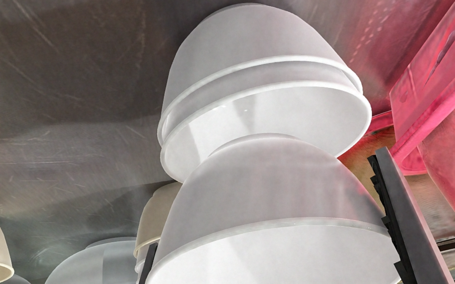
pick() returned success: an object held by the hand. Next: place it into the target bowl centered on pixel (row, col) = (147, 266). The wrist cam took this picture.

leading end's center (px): (259, 170)
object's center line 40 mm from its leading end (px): (273, 259)
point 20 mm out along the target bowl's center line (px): (277, 189)
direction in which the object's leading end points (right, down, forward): [-0.08, -0.77, 0.63]
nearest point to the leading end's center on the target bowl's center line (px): (272, 167)
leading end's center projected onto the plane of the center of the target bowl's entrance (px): (254, 150)
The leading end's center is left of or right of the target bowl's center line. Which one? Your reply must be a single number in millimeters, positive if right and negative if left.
-5
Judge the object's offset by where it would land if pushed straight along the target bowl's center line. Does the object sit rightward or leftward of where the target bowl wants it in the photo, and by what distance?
Leftward, 5 mm
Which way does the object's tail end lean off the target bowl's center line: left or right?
left
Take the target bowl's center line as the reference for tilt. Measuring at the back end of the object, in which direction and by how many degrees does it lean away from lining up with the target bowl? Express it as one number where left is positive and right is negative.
+4°
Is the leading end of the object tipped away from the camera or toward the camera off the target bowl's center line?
away
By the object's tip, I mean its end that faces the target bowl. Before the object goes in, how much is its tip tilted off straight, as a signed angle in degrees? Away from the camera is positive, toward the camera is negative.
+13°
